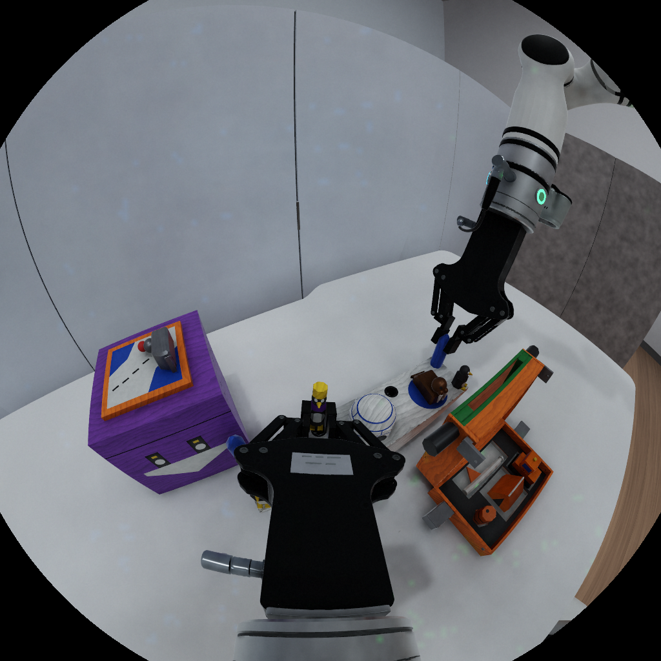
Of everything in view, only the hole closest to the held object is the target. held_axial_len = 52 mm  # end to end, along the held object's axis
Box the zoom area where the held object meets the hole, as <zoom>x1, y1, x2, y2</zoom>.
<zoom>250, 370, 350, 470</zoom>
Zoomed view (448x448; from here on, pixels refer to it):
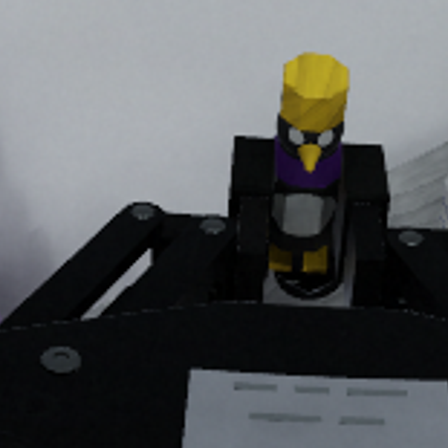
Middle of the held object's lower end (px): (292, 272)
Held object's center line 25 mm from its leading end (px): (302, 186)
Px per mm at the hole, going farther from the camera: 4.5
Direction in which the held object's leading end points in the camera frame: [-0.11, 0.85, 0.51]
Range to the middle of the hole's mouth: 22.9 cm
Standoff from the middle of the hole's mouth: 8.9 mm
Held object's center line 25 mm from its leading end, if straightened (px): (285, 205)
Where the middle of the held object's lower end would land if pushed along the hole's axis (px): (294, 293)
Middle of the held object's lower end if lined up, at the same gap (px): (308, 246)

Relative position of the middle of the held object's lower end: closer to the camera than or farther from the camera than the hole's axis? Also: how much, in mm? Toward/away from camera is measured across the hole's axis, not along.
5.3 mm closer

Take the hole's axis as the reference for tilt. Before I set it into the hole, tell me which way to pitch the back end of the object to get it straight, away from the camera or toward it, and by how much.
Toward the camera by 9°

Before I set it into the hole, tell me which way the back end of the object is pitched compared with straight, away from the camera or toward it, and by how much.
Away from the camera by 9°

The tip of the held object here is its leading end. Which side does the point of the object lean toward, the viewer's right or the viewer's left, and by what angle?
The viewer's left, 7°
